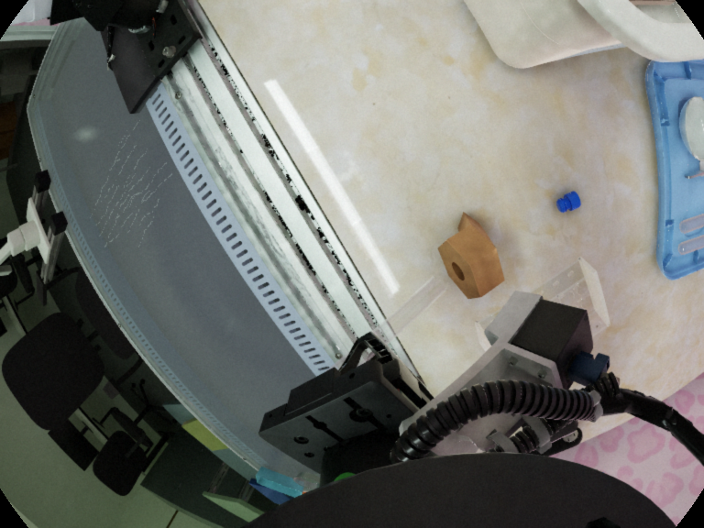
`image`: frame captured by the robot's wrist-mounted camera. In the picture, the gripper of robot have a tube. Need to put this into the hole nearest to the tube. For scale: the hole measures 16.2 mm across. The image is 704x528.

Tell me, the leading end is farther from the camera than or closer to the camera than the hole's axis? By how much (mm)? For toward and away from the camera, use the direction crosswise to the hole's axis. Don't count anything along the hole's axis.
Can't tell exactly from this view: probably between 2.0 mm closer and 8.0 mm farther. A closer look or another angle would help.

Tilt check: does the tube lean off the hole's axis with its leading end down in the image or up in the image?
up
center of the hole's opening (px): [458, 271]
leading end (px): [439, 283]
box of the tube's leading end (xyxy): [432, 275, 446, 290]
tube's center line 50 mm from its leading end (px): [390, 328]
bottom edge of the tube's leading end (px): [446, 290]
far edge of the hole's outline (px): [455, 273]
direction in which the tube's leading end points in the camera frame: [0.75, -0.65, 0.08]
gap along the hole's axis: 16.8 mm
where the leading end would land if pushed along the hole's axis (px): [456, 272]
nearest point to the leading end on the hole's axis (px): [440, 282]
